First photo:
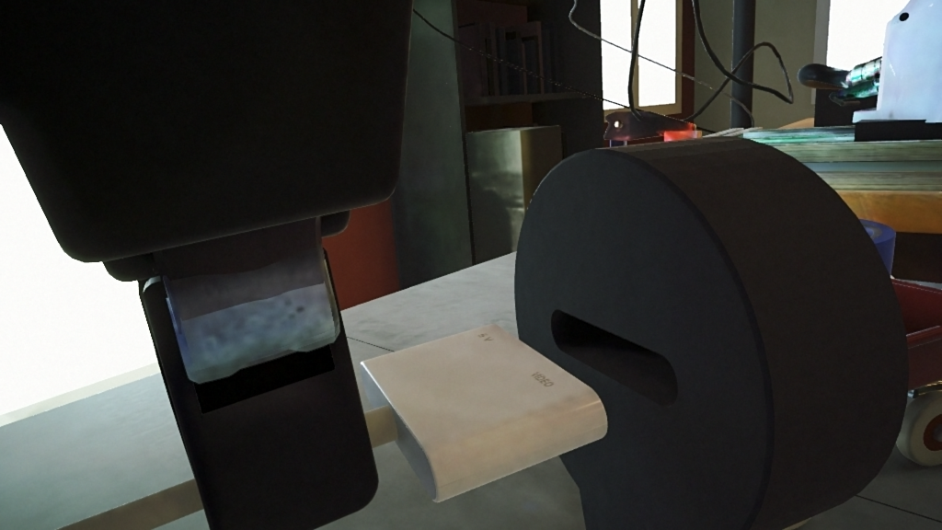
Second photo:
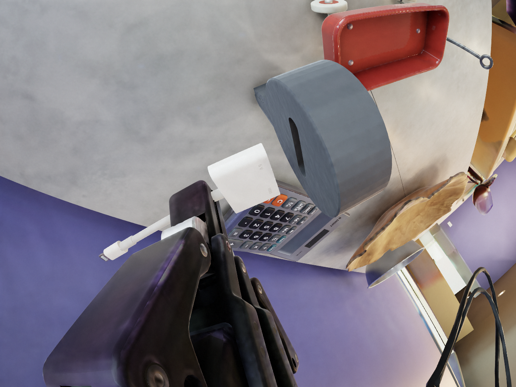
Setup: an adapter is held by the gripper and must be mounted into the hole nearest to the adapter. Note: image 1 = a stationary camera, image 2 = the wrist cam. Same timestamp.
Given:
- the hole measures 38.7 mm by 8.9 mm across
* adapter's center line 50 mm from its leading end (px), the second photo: [180, 211]
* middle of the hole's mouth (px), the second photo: [298, 150]
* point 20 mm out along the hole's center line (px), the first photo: [506, 377]
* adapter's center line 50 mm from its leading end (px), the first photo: [226, 477]

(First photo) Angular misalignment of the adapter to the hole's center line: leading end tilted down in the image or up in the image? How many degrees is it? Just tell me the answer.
up, 4°

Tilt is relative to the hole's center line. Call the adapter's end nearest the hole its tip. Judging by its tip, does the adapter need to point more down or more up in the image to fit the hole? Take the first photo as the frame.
down

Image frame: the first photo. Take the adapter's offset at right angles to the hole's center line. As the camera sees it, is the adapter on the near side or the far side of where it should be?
the near side

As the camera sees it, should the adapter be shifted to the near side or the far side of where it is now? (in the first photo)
the far side
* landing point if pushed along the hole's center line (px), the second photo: [300, 157]

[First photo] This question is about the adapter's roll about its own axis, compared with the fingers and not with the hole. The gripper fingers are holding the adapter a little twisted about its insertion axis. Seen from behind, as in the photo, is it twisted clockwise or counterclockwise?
Clockwise

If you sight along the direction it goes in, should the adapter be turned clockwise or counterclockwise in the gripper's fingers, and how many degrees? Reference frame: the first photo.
Counterclockwise, 4 degrees
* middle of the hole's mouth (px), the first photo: [604, 352]
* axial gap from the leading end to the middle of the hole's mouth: 15.9 mm
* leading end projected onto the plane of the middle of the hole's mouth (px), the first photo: [618, 352]

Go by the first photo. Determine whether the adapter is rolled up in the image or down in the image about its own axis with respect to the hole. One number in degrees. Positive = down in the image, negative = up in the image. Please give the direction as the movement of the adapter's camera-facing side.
3

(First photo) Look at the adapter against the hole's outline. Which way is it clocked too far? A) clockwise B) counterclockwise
A
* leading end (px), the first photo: [539, 372]
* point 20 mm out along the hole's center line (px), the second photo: [261, 167]
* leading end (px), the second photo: [271, 171]
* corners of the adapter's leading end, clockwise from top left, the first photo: [488, 318], [605, 396], [609, 446], [493, 356]

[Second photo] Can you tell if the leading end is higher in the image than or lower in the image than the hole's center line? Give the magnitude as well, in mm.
lower, 3.8 mm

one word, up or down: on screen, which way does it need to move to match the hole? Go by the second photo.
up
